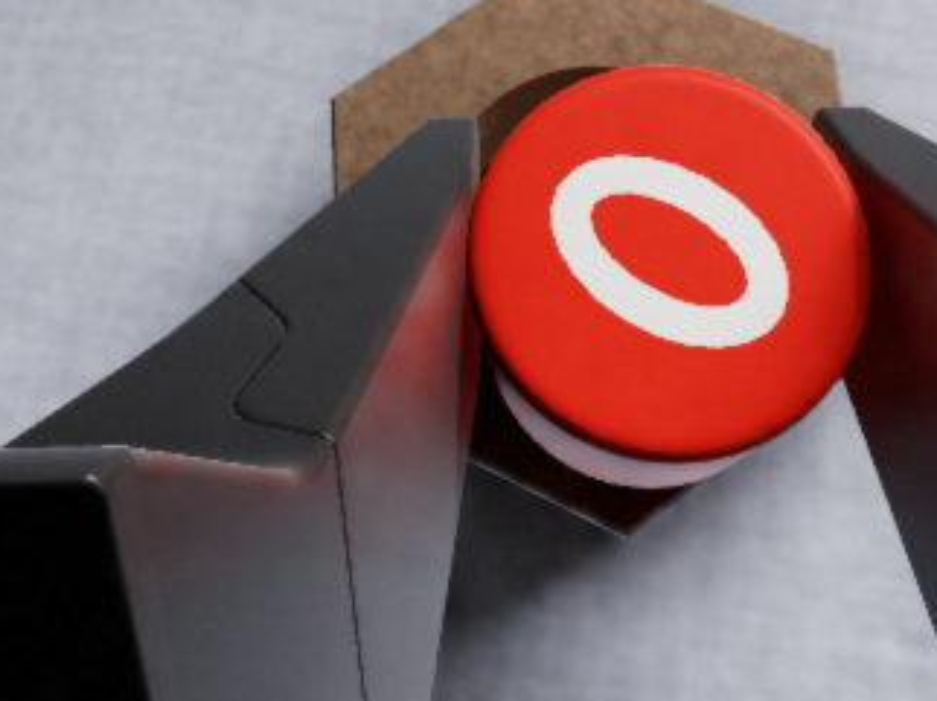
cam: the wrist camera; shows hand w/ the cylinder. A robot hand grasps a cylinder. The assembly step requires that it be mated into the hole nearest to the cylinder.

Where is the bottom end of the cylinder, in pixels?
(643, 323)
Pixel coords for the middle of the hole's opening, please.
(594, 215)
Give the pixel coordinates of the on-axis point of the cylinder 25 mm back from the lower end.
(663, 262)
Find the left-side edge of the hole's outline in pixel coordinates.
(436, 217)
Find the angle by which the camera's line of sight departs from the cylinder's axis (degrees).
11°
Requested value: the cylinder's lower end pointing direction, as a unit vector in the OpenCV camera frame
[0.04, 0.36, 0.93]
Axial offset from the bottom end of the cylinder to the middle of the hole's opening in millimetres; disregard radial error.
Can't tell exactly from nearly end-on: roughly 0 to 10 mm. A look from the side would settle it.
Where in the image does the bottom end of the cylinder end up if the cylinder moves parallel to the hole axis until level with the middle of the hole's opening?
(642, 325)
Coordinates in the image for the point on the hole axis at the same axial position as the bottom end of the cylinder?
(594, 212)
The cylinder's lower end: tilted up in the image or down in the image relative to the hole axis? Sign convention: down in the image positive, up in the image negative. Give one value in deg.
1
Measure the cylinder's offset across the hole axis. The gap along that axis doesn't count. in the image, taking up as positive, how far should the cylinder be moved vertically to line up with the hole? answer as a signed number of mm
+10.3 mm
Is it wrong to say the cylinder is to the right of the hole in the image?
No
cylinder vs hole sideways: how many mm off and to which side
4.1 mm, right
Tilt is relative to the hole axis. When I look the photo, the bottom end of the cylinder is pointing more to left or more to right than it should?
left
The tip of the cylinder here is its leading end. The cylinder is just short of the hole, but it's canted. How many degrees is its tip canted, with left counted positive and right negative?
+2°
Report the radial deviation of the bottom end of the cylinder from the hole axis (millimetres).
11.1 mm
